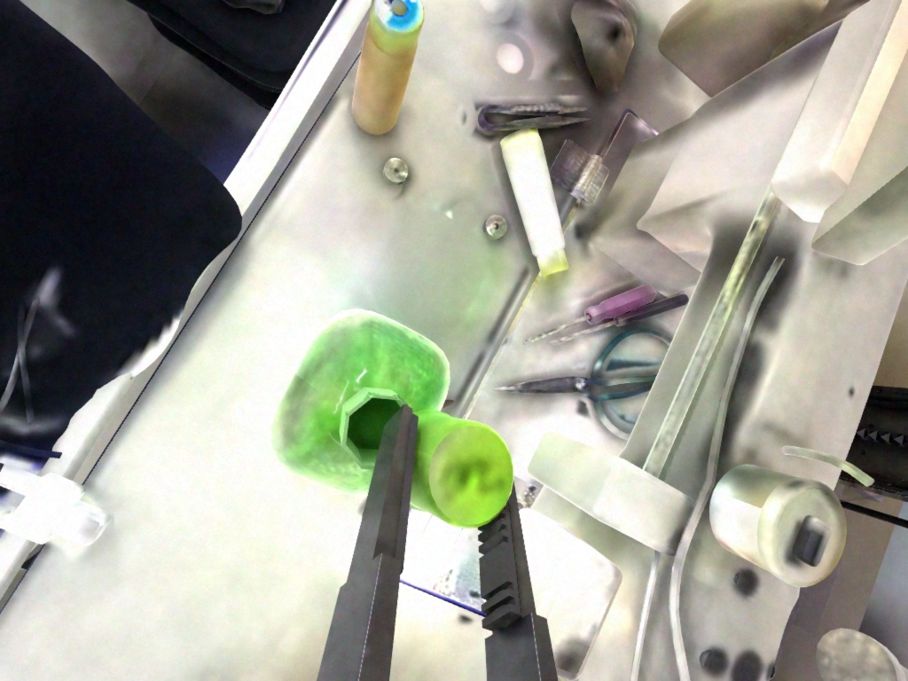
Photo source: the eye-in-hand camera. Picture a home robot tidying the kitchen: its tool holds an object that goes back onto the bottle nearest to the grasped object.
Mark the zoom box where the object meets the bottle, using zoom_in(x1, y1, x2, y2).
zoom_in(270, 280, 550, 560)
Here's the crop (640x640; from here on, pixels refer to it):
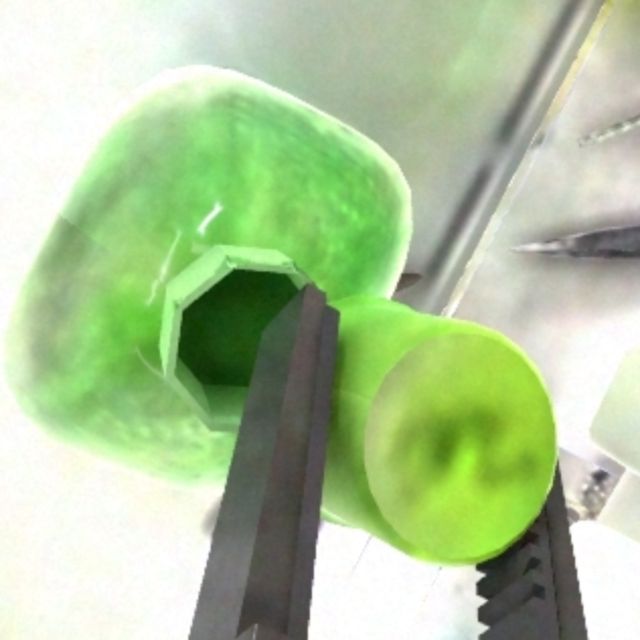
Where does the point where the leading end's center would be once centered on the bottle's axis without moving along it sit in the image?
(262,355)
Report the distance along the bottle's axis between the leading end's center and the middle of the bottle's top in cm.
Hard to tell when looking along the axis: about 0.1 to 2 cm. A look from the side would help.
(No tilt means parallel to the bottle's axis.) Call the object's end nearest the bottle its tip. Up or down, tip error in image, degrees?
Down 9°
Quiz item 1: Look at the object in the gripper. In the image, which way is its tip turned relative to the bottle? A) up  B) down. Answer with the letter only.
B
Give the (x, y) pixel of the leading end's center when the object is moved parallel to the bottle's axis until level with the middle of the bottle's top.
(354,398)
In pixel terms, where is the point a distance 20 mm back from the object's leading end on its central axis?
(417,417)
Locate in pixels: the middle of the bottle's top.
(257,347)
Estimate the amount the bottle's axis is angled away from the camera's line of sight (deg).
14
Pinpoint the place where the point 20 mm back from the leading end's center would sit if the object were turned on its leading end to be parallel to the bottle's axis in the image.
(393,442)
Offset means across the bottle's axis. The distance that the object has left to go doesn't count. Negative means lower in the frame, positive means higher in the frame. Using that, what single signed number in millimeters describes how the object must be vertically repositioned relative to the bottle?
+10 mm
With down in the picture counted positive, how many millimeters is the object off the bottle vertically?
10 mm
